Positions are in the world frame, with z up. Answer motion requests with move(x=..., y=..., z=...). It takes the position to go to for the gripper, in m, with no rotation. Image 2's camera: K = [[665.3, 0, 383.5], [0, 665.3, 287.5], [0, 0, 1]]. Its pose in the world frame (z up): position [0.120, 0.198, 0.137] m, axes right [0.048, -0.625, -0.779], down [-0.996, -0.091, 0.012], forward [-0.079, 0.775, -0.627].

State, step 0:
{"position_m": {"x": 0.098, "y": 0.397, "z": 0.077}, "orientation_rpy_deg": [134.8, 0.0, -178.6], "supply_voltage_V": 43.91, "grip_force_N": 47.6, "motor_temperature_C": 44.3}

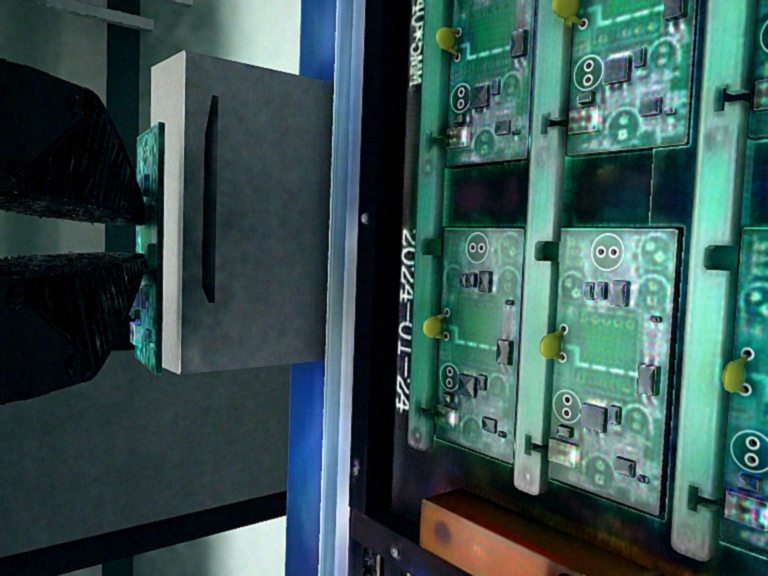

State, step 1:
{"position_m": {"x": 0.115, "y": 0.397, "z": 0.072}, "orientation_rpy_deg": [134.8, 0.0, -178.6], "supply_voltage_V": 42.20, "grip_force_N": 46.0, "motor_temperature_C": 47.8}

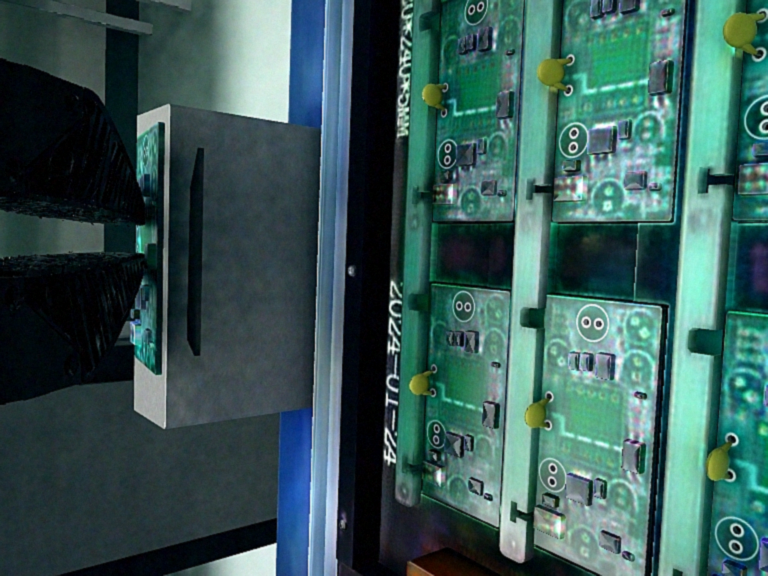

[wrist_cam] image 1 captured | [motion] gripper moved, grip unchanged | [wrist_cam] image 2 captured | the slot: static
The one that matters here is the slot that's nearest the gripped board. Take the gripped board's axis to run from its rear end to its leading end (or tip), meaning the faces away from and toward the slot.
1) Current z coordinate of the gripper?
0.072 m
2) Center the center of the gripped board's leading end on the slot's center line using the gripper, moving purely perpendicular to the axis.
move(x=0.114, y=0.397, z=0.052)
